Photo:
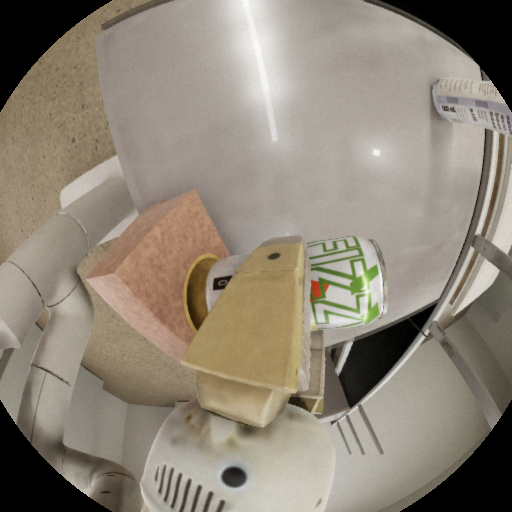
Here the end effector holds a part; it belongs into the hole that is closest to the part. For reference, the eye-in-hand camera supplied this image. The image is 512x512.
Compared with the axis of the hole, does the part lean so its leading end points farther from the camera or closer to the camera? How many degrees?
Closer, 0.9°
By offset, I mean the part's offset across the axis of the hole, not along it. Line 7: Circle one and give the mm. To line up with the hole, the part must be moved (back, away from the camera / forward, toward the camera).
Forward, toward the camera, 3.5 mm
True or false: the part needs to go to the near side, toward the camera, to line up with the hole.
True
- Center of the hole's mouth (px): [214, 298]
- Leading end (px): [220, 297]
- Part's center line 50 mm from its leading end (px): [278, 291]
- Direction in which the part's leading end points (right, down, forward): [-0.92, 0.17, 0.36]
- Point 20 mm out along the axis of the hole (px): [235, 296]
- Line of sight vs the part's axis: 57.6°
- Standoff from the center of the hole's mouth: 3.8 mm
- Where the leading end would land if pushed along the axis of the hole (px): [217, 298]
